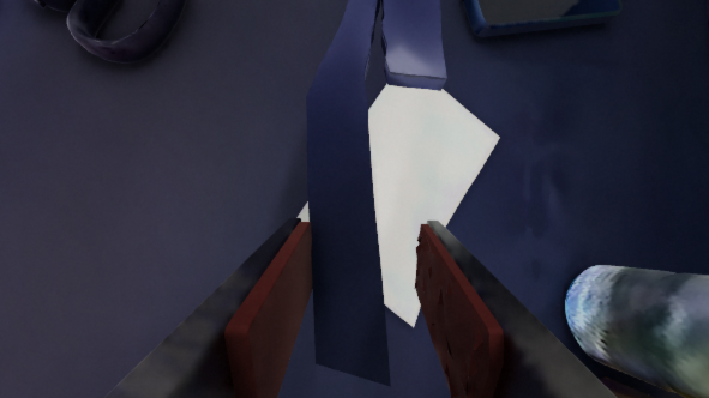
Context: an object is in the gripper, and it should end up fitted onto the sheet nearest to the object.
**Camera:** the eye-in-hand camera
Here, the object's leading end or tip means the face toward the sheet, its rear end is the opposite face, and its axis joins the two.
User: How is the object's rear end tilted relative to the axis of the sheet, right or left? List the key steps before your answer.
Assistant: Leading end at (368, 134)
10 mm back along its center line: (369, 119)
If it were straight, that would be at (376, 120)
The difference has a component of 7.3 px left
At about 3.28 px/mm, that's 7.3 / 3.28 = 2.2 mm
Its rear end leans asin(2.2 / 10) = 13° that way, so its leading end points right
=> Left
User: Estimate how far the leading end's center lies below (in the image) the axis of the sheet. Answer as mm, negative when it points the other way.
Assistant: +5.8
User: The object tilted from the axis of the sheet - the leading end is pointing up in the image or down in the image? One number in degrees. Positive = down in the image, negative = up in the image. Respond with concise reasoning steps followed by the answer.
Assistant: Leading end at (368, 134)
10 mm back along its center line: (369, 119)
If it were straight, that would be at (376, 120)
The difference has a component of 0.3 px up in the image
At about 3.21 px/mm, that's 0.3 / 3.21 = 0.1 mm
Its rear end leans asin(0.1 / 10) = 1° that way, so its leading end points down in the image
=> +1
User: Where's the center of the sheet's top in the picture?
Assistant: (407, 184)
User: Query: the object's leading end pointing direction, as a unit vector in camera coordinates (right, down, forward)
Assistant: [0.00, 0.11, 0.99]
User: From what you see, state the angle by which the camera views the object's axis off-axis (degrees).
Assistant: 24 degrees
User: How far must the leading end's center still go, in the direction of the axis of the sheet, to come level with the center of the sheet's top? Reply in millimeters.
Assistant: 89.7 mm
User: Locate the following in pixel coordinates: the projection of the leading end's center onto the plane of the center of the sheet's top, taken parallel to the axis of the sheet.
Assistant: (338, 189)
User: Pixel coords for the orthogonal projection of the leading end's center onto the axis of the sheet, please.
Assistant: (496, 132)
